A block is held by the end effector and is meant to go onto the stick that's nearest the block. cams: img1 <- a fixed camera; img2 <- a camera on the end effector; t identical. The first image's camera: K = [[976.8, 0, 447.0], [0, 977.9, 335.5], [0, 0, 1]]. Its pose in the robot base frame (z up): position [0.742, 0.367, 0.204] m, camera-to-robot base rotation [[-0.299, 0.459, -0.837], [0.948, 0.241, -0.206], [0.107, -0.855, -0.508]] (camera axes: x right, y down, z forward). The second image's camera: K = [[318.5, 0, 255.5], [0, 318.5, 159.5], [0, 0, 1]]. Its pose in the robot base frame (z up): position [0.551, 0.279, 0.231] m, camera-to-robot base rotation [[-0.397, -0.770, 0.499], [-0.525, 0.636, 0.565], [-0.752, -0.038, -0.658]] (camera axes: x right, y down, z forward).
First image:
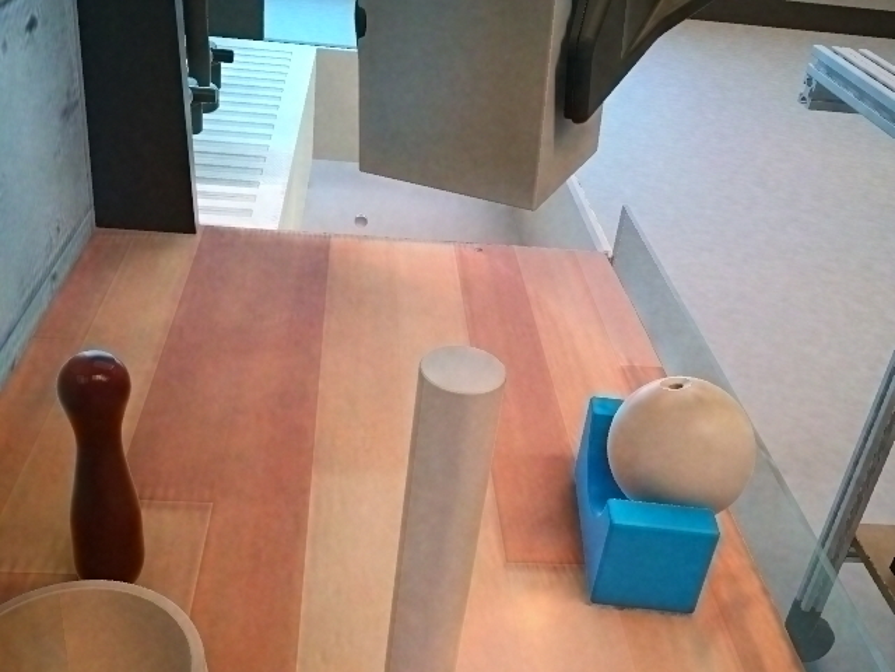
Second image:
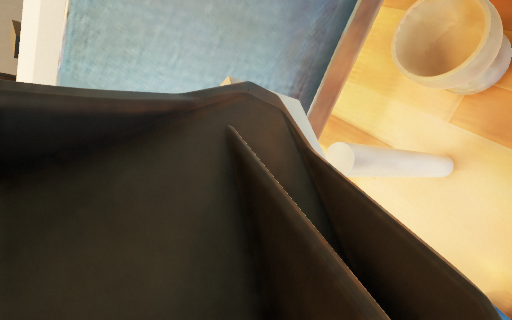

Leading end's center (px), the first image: x=482, y=161
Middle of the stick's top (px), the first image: x=463, y=367
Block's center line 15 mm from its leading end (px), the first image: x=488, y=64
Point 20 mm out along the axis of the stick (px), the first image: x=477, y=262
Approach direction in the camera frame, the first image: [-0.11, 0.85, 0.51]
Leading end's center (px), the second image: x=284, y=156
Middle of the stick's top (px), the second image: x=338, y=159
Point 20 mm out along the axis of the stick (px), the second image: x=307, y=157
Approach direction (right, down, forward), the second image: [0.75, 0.04, 0.66]
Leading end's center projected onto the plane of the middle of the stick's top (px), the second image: x=344, y=160
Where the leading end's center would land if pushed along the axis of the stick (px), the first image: x=456, y=357
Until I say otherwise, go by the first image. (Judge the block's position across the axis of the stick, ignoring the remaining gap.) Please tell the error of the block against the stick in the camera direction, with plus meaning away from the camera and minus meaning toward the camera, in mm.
+2.6 mm
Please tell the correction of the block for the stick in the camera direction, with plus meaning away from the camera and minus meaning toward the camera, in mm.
-2.6 mm
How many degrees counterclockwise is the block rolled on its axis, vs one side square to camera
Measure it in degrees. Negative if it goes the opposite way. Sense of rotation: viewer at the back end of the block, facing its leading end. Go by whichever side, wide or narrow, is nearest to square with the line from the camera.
-22
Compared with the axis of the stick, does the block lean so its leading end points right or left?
Right
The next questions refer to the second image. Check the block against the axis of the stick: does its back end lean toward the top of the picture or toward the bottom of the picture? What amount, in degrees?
Up, 3°
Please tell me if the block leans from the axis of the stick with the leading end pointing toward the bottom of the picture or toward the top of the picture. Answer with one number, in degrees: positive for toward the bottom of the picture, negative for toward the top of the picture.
3
